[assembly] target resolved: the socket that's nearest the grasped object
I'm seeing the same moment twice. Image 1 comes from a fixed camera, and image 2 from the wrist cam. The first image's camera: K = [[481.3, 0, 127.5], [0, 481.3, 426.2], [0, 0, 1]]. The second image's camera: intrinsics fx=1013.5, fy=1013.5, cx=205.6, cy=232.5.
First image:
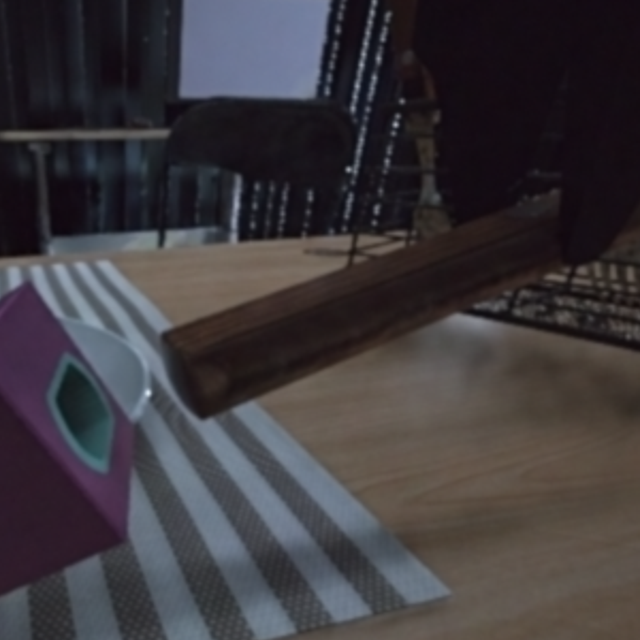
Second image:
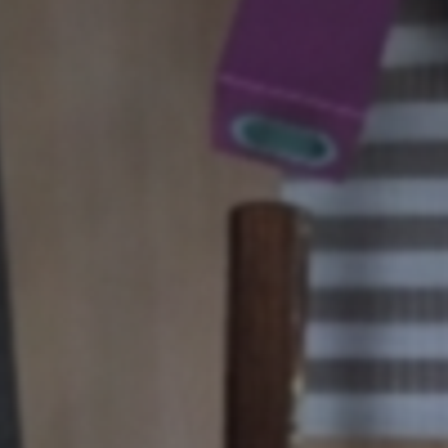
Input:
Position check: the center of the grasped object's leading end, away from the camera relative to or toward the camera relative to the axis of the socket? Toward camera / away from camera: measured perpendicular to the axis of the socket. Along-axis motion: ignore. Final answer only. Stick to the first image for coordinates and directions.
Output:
away
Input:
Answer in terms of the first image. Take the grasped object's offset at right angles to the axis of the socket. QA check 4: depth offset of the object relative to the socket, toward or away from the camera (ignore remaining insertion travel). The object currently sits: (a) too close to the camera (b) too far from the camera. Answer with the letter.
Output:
b
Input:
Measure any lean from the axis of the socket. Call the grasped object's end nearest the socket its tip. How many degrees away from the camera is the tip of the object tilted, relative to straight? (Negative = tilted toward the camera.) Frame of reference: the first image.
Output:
-18°
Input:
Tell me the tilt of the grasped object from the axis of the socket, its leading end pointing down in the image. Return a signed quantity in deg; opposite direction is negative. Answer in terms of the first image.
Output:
-8
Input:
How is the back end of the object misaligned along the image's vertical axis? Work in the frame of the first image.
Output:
Tilted down
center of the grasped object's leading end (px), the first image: [169, 379]
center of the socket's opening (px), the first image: [85, 409]
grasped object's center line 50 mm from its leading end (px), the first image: [453, 271]
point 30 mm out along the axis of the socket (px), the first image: [248, 318]
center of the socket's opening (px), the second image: [283, 140]
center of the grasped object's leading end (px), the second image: [270, 202]
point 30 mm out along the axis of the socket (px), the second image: [250, 256]
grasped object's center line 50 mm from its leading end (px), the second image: [262, 421]
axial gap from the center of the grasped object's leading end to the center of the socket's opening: 14.7 mm
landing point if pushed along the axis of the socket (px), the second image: [286, 147]
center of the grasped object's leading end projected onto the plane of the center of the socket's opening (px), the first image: [95, 419]
